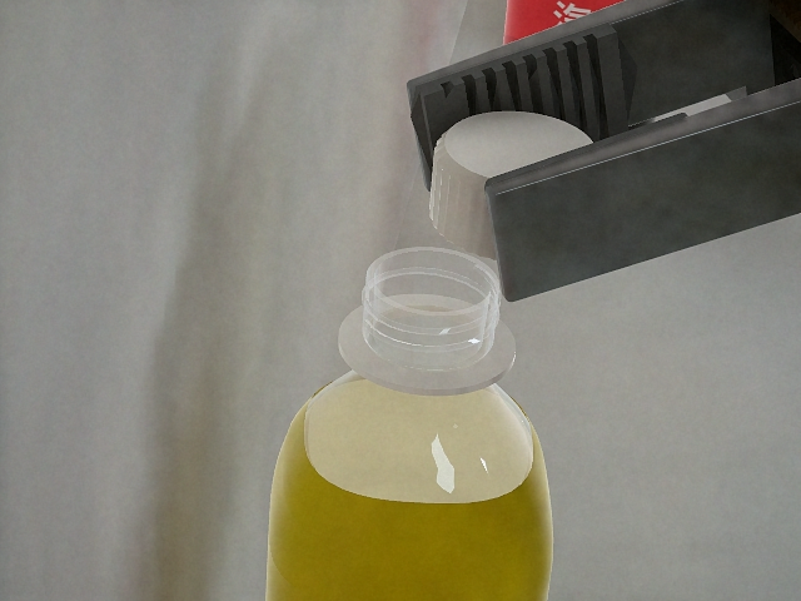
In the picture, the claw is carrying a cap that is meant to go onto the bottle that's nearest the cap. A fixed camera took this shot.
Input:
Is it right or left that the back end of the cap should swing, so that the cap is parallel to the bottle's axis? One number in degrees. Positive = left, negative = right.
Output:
0
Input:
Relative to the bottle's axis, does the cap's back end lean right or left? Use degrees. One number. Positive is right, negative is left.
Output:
0
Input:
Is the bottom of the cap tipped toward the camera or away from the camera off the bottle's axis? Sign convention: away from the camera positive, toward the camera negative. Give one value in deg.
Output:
0
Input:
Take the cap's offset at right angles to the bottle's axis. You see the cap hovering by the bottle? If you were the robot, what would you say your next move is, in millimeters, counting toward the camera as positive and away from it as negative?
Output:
-10.4 mm
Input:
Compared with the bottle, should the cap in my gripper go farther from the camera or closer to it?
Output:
It should go farther from the camera.
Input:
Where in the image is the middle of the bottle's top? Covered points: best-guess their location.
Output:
x=432, y=280
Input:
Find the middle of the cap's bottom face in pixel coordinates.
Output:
x=512, y=221
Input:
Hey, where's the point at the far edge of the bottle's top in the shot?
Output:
x=437, y=247
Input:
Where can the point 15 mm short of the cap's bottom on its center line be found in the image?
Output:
x=520, y=148
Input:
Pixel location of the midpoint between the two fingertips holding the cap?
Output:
x=460, y=188
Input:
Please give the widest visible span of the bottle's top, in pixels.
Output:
134 px
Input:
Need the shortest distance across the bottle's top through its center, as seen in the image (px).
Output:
68 px
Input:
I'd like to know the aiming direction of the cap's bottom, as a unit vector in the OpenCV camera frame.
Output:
[-0.06, 0.85, 0.52]
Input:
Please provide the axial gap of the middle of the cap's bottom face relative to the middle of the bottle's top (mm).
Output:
20.3 mm
